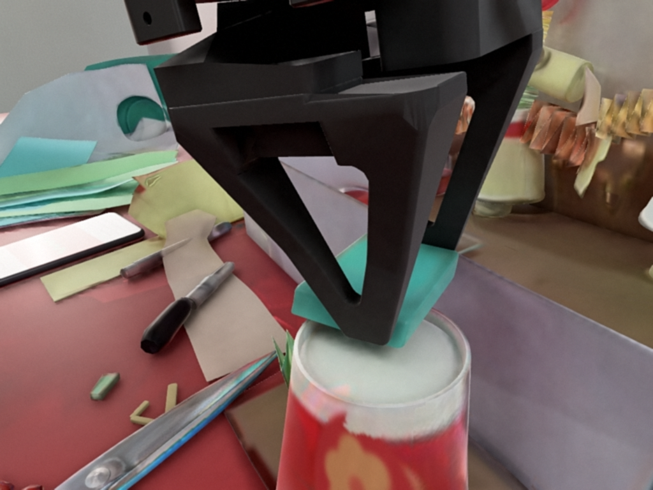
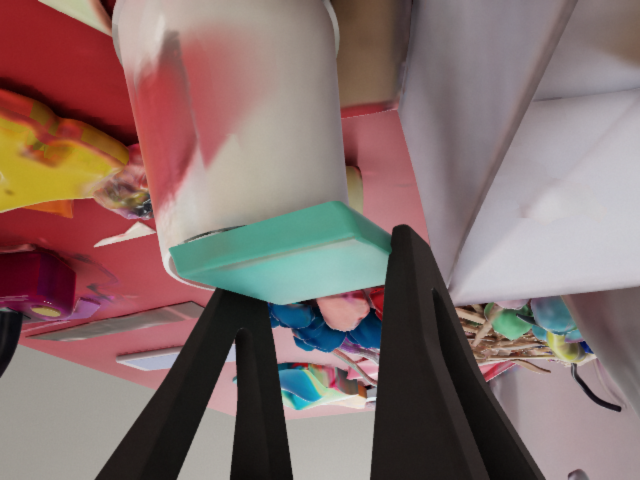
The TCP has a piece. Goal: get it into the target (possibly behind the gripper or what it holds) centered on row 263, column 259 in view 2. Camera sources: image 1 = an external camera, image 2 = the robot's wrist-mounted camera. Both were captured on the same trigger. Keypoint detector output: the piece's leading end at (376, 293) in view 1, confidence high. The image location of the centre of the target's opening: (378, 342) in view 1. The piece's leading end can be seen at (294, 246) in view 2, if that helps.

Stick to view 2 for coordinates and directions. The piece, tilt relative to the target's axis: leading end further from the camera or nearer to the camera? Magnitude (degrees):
nearer, 1 deg
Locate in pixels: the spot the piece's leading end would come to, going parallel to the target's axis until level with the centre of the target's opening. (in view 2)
(293, 233)
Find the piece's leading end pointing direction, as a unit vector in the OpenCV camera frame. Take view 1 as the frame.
[0.09, 0.89, 0.46]
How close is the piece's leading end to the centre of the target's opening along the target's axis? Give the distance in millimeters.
3.7 mm
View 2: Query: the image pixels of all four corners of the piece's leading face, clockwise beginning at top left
(165, 246), (334, 190), (414, 246), (269, 283)
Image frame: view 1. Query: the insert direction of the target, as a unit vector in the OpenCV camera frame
[0.06, 0.90, 0.43]
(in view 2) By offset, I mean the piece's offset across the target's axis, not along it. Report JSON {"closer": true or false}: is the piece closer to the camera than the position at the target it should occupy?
{"closer": true}
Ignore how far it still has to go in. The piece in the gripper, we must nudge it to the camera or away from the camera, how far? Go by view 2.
Away from the camera, 20.1 mm.
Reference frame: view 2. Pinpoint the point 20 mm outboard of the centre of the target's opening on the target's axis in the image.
(263, 333)
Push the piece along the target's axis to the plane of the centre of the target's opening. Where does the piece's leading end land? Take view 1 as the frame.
(376, 302)
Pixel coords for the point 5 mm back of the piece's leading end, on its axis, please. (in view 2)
(295, 265)
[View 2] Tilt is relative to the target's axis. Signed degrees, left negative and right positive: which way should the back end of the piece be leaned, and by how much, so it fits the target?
+2°
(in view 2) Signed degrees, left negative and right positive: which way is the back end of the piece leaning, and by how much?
-2°
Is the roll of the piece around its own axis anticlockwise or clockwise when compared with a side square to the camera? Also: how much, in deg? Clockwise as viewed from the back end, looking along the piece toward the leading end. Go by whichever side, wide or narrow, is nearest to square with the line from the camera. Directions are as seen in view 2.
anticlockwise, 34 deg
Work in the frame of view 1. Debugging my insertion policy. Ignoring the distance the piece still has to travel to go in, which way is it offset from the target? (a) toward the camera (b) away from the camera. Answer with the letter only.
b
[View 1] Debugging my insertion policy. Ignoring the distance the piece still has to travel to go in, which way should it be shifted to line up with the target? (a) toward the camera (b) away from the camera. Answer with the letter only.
a
